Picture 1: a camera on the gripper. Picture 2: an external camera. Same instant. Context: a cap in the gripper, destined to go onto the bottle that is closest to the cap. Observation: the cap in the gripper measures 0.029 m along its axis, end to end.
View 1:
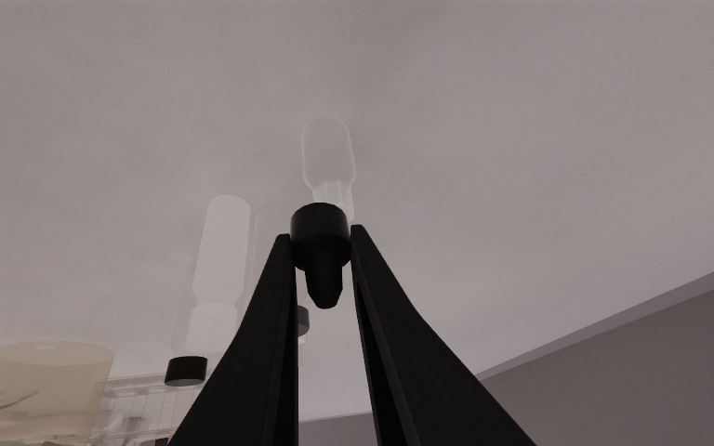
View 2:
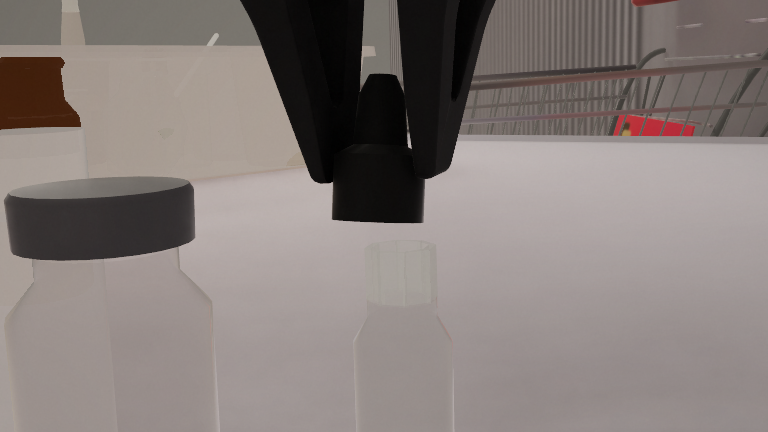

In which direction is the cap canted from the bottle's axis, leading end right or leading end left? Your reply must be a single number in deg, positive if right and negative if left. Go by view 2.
-3

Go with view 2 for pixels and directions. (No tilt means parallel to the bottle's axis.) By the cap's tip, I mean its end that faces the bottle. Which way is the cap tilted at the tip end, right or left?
Left

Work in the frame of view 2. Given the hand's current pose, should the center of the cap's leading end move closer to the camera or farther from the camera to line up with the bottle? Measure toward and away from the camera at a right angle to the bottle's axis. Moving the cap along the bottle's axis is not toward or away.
Closer

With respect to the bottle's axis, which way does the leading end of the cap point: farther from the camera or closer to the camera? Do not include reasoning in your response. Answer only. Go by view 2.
Closer

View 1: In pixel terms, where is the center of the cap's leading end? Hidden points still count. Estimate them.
(319, 223)

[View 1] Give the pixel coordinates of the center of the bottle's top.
(334, 216)

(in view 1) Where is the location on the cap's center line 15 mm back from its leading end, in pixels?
(321, 260)

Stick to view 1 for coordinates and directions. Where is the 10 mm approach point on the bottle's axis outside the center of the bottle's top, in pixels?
(337, 240)

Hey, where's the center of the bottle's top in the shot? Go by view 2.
(399, 245)

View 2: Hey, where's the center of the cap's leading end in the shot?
(377, 221)

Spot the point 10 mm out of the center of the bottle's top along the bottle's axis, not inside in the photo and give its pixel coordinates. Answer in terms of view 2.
(398, 195)

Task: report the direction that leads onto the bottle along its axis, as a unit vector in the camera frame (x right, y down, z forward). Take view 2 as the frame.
[0.03, 0.99, 0.16]

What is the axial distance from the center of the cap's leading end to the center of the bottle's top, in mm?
4.3

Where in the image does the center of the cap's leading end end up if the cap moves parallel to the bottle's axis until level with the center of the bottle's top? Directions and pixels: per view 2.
(378, 242)

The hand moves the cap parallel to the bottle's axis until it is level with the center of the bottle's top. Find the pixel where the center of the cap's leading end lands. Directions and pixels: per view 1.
(318, 213)

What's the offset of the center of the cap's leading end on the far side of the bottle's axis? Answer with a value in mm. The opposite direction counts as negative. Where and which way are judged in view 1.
-2.4

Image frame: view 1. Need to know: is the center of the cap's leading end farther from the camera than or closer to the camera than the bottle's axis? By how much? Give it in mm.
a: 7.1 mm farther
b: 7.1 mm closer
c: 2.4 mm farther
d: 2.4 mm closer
d
